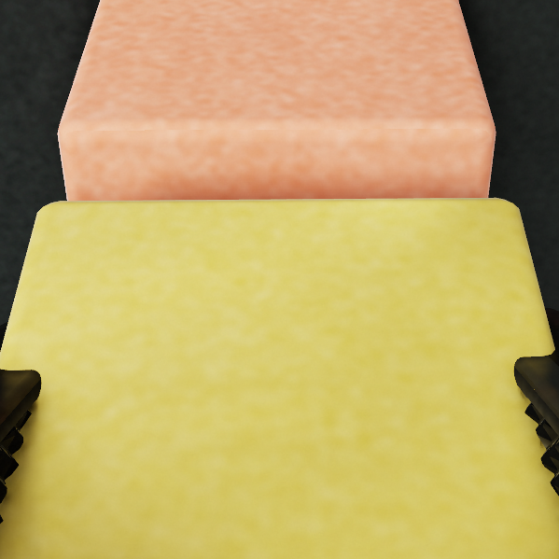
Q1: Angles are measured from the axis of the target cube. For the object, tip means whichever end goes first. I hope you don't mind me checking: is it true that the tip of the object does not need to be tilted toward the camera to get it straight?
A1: Yes

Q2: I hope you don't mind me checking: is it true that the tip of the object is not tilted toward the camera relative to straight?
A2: No
